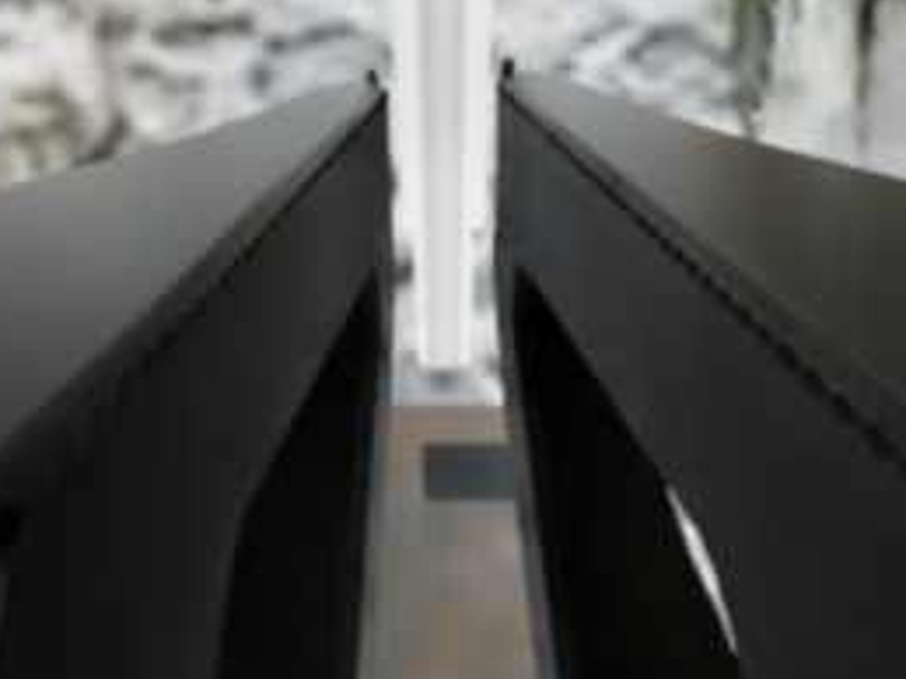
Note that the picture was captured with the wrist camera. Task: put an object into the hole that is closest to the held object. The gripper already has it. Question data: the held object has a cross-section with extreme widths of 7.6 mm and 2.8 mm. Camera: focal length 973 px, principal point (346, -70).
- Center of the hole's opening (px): (471, 471)
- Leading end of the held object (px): (443, 353)
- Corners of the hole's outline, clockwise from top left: (421, 443), (517, 442), (523, 500), (423, 500)
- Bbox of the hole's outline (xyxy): [421, 442, 523, 500]
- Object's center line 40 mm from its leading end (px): (441, 100)
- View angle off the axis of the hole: 27°
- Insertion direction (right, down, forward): [0.07, 0.83, 0.56]
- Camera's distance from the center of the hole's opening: 13.1 cm
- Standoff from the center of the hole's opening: 18.7 mm
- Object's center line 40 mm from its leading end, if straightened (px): (438, 83)
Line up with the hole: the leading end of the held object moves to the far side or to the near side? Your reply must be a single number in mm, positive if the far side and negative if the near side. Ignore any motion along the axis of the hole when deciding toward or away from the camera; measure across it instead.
-2.9
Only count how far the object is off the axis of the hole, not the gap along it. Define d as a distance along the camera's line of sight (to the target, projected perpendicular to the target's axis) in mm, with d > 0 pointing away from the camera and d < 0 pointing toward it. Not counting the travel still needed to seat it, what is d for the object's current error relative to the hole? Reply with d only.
2.9
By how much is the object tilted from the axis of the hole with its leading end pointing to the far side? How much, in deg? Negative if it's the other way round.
3
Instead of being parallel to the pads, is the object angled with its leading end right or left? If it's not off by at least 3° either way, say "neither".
neither
